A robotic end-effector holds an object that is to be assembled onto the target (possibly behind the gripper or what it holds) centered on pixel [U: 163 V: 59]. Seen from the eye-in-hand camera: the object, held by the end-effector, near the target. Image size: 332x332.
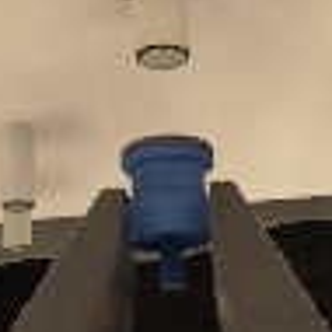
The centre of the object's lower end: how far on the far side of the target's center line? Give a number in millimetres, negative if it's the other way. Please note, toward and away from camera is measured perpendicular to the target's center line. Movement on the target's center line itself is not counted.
7.3
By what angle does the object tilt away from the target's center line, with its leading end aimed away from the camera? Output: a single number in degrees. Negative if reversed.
1
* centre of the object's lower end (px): (166, 148)
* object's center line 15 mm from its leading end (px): (170, 240)
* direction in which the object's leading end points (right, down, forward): [-0.05, -0.95, 0.31]
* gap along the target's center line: 12.2 mm
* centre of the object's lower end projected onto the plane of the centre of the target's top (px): (163, 78)
